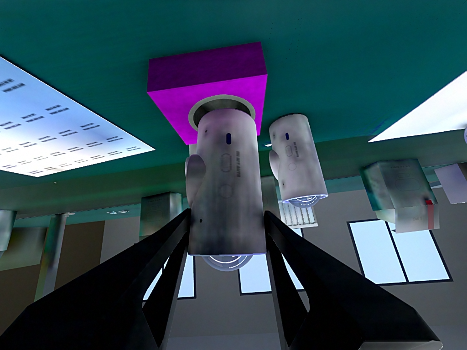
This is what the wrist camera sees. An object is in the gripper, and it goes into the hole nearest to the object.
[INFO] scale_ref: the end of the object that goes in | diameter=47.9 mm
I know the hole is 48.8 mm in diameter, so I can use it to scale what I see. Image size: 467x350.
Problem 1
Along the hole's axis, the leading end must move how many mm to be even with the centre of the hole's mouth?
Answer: 9 mm
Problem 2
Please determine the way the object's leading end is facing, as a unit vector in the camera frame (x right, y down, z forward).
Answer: [-0.02, -0.92, 0.39]
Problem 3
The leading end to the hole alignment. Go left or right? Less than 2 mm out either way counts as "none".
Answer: left
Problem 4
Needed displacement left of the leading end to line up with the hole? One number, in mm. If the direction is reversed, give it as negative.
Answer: 3
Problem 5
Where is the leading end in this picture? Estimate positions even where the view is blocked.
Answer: x=227, y=128
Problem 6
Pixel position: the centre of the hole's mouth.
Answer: x=222, y=119
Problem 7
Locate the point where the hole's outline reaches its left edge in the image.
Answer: x=193, y=122
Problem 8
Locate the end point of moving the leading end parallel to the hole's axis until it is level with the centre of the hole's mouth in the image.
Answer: x=226, y=119
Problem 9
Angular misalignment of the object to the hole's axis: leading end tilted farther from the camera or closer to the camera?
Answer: farther
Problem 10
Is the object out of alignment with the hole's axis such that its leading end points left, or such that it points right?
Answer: right
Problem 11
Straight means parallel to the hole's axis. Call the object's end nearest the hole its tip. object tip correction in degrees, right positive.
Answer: -5
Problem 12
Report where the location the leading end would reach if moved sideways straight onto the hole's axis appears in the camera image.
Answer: x=223, y=128
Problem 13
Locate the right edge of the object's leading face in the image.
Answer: x=255, y=127
